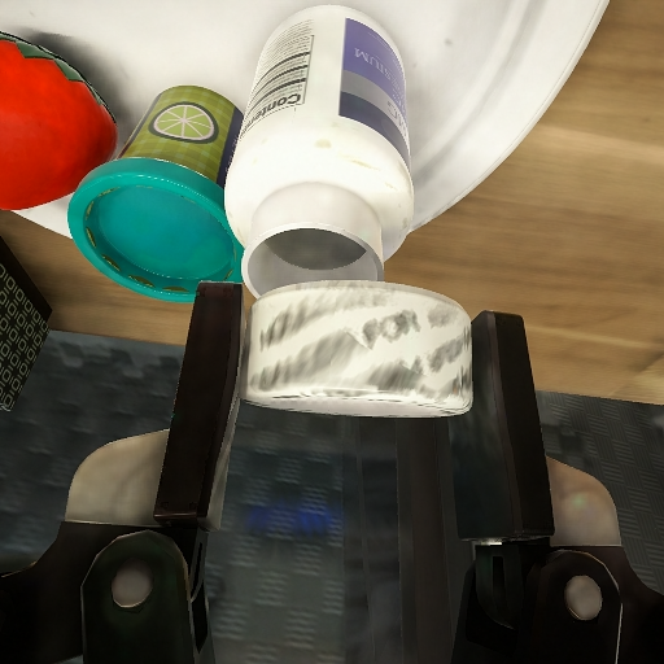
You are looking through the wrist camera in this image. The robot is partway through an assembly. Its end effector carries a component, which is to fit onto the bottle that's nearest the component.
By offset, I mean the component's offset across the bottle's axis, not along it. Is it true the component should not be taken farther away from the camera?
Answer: No
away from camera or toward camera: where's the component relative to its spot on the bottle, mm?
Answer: toward camera, 10 mm
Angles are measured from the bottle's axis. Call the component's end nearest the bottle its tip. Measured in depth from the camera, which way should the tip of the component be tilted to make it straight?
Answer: Away from the camera
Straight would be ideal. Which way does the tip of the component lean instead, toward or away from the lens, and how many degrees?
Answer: Toward the lens, 22°
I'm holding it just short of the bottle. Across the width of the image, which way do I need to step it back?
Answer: To the left.
